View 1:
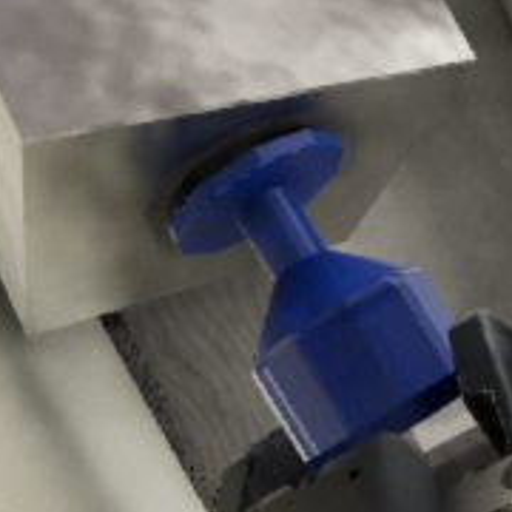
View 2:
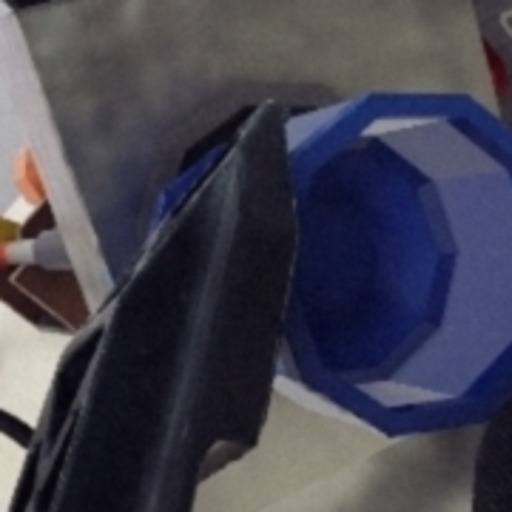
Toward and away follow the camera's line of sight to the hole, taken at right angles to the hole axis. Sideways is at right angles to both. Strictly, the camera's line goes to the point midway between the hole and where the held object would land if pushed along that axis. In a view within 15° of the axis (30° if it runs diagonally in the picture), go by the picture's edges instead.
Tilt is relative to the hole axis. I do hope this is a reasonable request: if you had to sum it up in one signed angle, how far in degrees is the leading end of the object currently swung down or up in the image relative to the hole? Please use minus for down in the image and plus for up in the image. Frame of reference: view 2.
-8°

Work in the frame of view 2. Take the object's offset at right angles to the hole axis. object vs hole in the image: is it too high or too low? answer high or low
low

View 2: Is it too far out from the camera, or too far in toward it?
Too far in toward the camera, 3.0 mm.

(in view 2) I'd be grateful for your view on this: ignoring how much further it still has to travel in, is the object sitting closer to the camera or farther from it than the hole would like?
closer

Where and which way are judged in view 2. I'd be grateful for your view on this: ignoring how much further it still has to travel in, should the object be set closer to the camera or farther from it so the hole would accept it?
farther
